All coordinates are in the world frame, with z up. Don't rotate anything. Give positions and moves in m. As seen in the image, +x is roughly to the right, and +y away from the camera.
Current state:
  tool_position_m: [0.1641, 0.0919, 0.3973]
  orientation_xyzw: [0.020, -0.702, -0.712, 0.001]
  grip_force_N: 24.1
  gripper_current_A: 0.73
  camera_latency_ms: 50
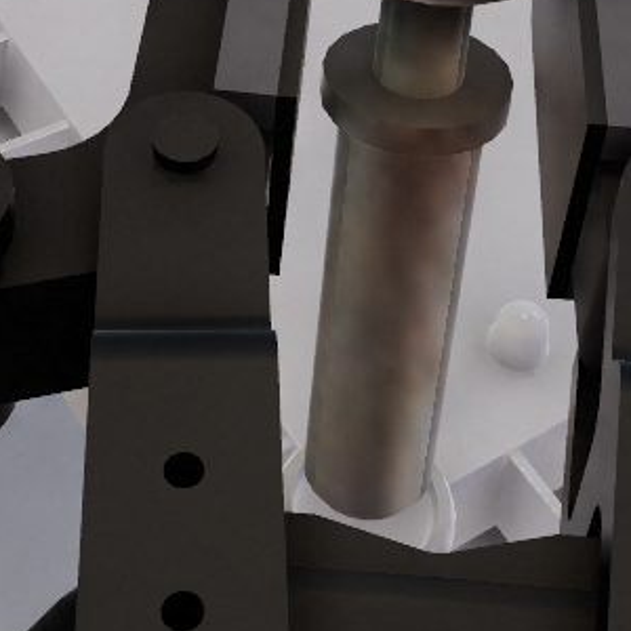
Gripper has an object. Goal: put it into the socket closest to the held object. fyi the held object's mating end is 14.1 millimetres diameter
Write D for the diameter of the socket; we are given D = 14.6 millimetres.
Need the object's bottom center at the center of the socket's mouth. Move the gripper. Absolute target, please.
[0.1643, 0.0915, 0.3951]
